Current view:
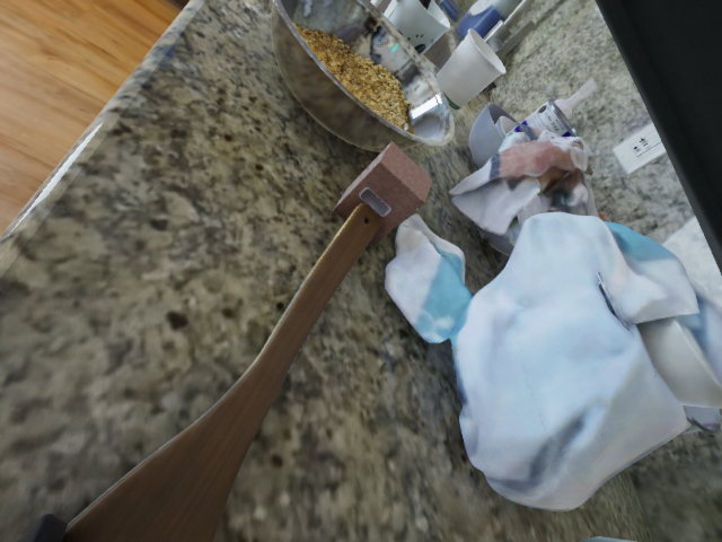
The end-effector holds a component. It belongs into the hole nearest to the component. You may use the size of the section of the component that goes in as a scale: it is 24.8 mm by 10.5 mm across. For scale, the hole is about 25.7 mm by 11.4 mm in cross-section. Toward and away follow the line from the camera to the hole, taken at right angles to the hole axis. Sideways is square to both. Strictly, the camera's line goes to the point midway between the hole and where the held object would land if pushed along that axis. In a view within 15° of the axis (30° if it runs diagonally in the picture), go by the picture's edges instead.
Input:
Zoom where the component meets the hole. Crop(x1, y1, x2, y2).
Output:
crop(290, 160, 410, 280)
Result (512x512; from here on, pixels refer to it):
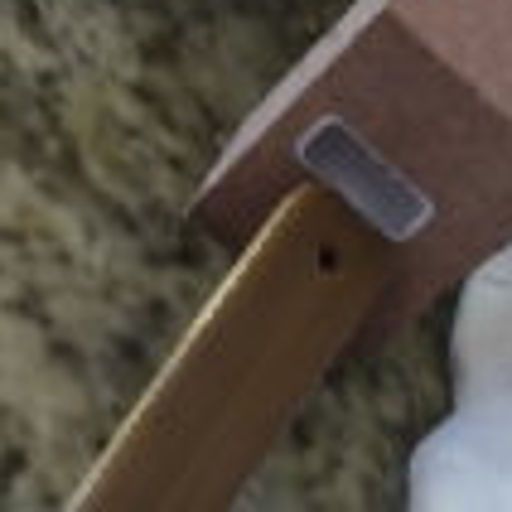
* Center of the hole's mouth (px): [363, 179]
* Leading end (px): [345, 222]
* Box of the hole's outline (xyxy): [297, 118, 430, 239]
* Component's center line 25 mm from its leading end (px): [301, 287]
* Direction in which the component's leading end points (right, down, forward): [0.35, -0.60, 0.72]
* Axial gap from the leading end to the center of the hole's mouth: 0.002 m
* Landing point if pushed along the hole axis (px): [347, 217]
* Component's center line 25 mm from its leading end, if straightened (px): [310, 289]
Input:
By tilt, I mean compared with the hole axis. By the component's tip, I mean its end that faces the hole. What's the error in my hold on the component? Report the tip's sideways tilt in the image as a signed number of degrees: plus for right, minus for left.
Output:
4°
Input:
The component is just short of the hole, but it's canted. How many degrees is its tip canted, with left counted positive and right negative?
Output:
-4°
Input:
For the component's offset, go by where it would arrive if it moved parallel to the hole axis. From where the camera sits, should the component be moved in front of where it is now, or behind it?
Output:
in front
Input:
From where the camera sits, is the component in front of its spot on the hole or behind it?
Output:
behind
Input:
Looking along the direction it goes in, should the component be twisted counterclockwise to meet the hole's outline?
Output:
Yes.
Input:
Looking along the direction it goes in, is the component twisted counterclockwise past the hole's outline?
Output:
No.
